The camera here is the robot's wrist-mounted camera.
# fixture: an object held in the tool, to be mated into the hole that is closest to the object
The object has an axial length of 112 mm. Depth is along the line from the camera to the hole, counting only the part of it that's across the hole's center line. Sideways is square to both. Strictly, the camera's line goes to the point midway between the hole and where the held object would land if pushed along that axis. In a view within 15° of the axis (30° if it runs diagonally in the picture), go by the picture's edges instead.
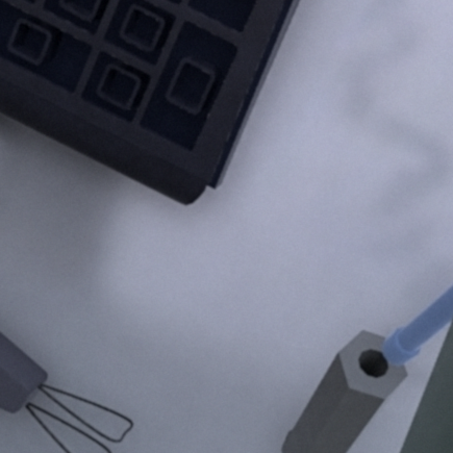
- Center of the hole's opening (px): (373, 363)
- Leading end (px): (395, 351)
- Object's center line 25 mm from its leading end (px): (440, 313)
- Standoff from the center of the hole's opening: 16.7 mm
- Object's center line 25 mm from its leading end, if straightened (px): (433, 296)
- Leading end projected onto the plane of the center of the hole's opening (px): (373, 383)
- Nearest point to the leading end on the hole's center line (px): (394, 331)

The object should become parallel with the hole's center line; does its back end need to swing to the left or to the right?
Left

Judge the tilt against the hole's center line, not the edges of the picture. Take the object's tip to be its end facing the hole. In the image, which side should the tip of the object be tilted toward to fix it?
Right

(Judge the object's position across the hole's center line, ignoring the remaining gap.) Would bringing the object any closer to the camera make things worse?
Yes

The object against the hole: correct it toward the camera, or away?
away

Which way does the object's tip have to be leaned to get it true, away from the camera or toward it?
Toward

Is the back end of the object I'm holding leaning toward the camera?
Yes.
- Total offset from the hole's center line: 5.4 mm
